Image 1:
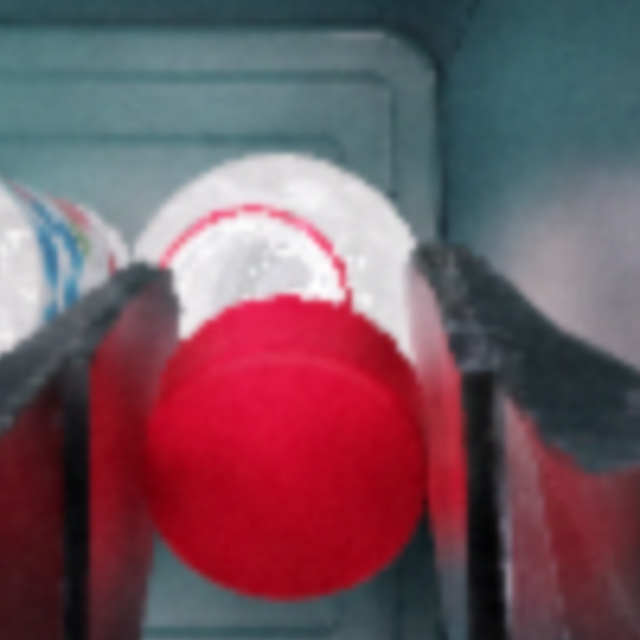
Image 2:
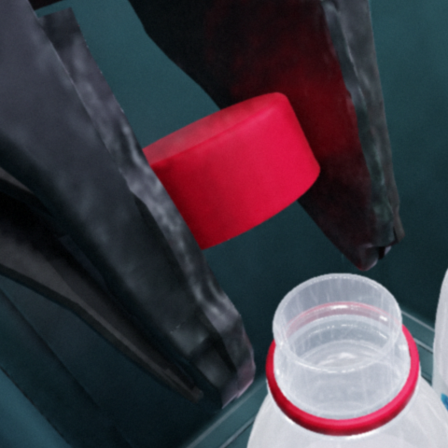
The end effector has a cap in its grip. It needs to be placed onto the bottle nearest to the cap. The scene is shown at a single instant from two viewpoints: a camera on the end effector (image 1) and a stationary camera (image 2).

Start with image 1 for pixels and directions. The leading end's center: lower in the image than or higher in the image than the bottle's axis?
lower
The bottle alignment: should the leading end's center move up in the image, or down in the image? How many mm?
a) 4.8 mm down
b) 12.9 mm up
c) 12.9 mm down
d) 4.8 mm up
b
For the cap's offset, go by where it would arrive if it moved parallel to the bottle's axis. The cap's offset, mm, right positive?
8.6 mm
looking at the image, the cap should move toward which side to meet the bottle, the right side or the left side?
the left side
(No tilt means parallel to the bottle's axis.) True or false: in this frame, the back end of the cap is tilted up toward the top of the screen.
False
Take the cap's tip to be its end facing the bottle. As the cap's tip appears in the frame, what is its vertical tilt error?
Tip tilted up
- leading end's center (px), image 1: (291, 417)
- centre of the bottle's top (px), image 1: (242, 307)
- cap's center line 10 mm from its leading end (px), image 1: (285, 465)
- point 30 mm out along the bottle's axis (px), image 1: (216, 306)
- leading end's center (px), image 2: (231, 206)
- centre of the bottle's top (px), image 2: (336, 318)
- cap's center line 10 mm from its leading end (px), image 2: (203, 151)
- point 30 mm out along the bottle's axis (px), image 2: (322, 193)
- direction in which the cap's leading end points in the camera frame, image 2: [0.39, 0.84, 0.37]
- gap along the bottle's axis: 26.6 mm
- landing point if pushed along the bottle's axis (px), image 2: (258, 312)
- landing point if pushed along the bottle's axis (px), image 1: (301, 399)
